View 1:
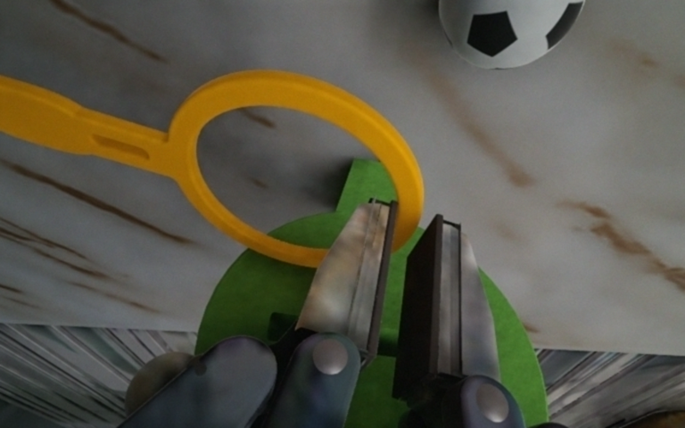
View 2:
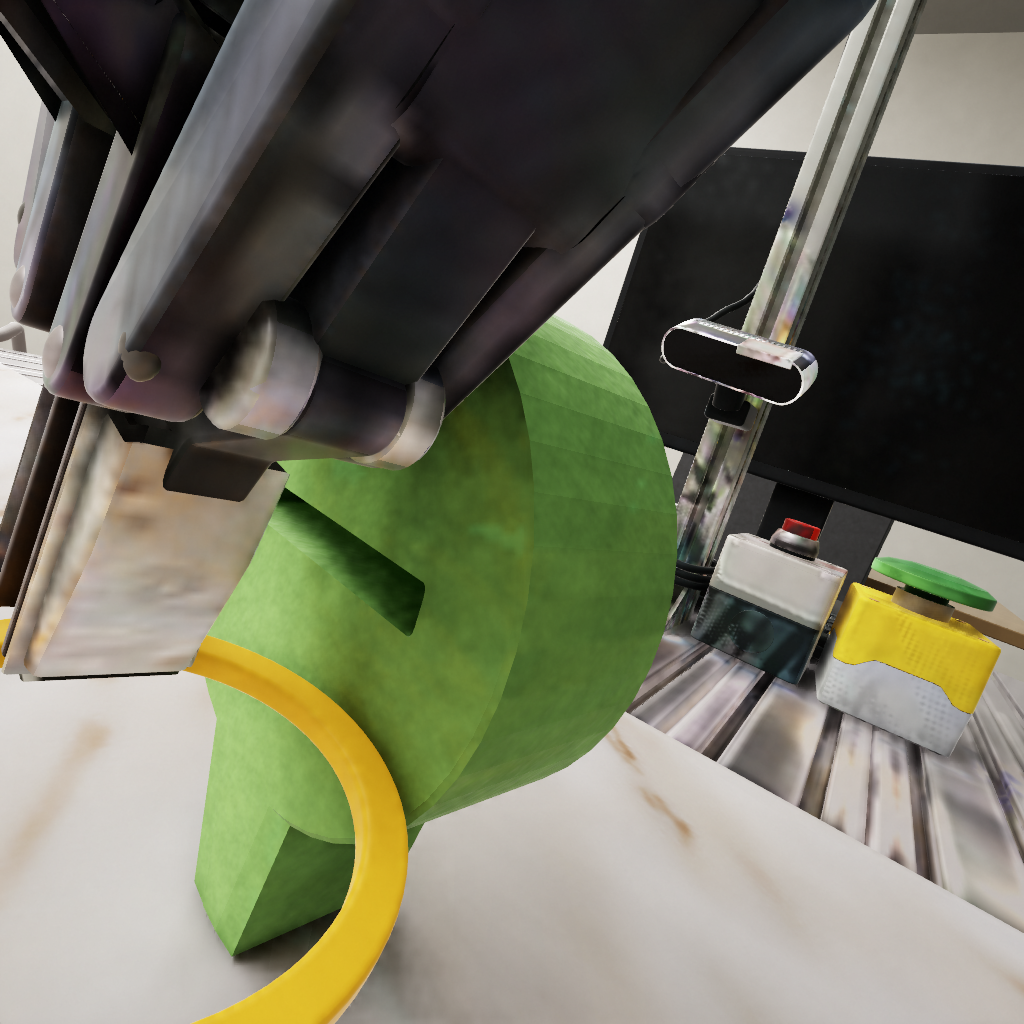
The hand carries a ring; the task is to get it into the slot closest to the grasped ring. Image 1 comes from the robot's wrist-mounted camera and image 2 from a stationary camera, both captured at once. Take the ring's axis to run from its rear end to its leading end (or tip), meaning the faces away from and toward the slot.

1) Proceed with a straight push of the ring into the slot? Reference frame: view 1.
No. Swing the ring's rear end 4.7° away from the camera, pivoting on its leading end. Turn it 8.3° counterclockwise, as seen from its rear end. Move the ring 35.1 mm right and 14.2 mm toward the camera. Then guide it straight in.
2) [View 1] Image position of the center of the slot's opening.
(381, 341)
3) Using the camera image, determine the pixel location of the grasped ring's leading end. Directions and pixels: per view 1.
(284, 256)
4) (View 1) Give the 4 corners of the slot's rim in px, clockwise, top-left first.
(271, 311), (482, 341), (488, 369), (265, 340)
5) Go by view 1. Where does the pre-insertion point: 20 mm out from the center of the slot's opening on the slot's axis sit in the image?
(404, 307)
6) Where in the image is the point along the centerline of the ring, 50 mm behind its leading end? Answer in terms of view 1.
(303, 133)
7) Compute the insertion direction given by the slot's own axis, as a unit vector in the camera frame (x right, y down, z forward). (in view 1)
[-0.21, 0.66, 0.73]
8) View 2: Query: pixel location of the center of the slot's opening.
(310, 531)
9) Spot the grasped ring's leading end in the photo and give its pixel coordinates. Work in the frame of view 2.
(369, 753)
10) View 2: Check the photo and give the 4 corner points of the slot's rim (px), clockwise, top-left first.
(240, 456), (427, 585), (411, 639), (231, 494)
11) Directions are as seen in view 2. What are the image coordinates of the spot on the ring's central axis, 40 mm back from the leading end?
(28, 810)
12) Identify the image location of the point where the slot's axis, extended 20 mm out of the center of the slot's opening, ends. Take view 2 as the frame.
(185, 523)
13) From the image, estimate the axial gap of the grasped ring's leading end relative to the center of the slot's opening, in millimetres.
0.5 mm
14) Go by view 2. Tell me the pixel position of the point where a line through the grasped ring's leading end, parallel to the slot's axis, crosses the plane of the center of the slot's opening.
(372, 753)
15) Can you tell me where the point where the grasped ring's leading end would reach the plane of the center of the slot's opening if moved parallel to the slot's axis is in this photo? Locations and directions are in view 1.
(284, 257)
